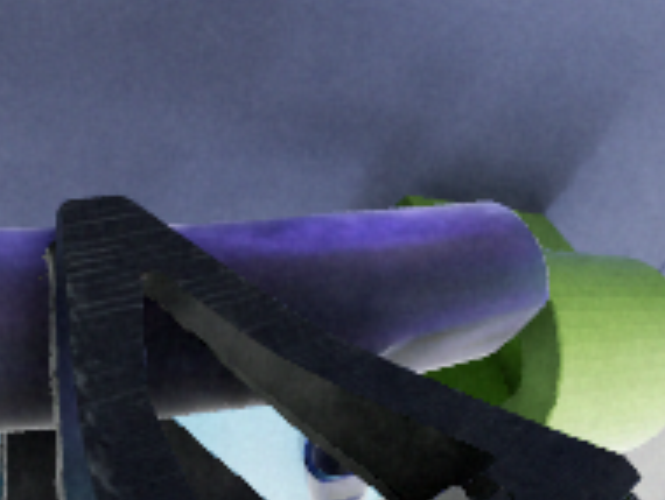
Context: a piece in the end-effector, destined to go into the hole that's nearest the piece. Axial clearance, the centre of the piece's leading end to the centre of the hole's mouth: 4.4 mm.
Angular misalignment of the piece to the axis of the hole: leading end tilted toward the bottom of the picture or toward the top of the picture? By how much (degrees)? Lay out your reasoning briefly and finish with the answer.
Leading end at [490, 278]
50 mm back along its center line: [300, 308]
If it were straight, that would be at [302, 262]
The difference has a component of 45.6 px toward the bottom of the picture
At about 5.48 px/mm, that's 45.6 / 5.48 = 8.3 mm
Its tail end leans asin(8.3 / 50) = 10° that way, so its leading end points toward the top of the picture
Answer: 10° up
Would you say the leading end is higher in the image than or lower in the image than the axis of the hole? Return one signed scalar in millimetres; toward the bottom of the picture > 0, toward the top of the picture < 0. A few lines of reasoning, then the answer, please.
Leading end at [490, 278], hole at [463, 362]
Gap along the axis ≈ 4.4 mm
Pushed straight in, it lands at [503, 279]
Its miss has a component of 83.5 px toward the top of the picture
Scale that way ≈ 4.42 px/mm
Offset = 83.5 / 4.42 = 18.9 mm
Answer: -18.9
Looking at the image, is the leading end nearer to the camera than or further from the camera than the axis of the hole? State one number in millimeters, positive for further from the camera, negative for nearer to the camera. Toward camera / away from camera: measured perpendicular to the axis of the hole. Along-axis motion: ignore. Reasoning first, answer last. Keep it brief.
Leading end at [490, 278], hole at [463, 362]
Gap along the axis ≈ 4.4 mm
Pushed straight in, it lands at [503, 279]
Its miss has a component of 35.1 px nearer to the camera
Scale that way ≈ 3.33 px/mm
Offset = 35.1 / 3.33 = 10.5 mm
Answer: -10.5
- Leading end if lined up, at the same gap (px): [450, 362]
